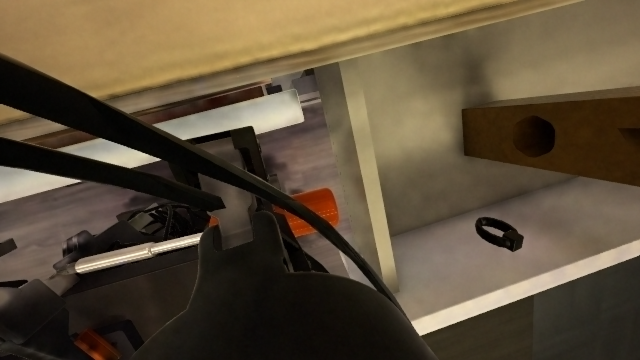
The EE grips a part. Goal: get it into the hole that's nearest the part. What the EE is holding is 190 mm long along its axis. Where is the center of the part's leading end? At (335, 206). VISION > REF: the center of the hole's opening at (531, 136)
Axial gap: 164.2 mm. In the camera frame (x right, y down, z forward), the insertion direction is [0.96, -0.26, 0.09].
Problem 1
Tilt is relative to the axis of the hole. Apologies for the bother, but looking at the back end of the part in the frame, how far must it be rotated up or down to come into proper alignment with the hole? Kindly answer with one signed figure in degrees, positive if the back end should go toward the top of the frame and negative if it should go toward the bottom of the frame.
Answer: -2°

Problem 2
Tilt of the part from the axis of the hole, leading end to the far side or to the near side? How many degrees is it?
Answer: Near side, 1 degree

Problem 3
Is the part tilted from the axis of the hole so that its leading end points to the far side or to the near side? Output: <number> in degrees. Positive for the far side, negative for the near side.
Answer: -1

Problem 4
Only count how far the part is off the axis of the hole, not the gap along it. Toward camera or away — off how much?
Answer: 2.8 mm away from the camera.

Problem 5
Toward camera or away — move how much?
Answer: 2.8 mm toward the camera.

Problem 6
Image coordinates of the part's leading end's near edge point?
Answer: (337, 206)

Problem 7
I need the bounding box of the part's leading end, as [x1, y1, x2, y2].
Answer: [330, 188, 340, 223]

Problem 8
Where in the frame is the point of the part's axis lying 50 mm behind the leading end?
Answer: (267, 222)

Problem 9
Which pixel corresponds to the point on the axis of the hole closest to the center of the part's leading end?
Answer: (331, 191)

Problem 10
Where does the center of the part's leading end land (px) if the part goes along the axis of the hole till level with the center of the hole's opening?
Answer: (533, 150)

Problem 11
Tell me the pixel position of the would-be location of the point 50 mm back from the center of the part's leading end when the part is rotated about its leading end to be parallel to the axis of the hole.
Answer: (267, 225)
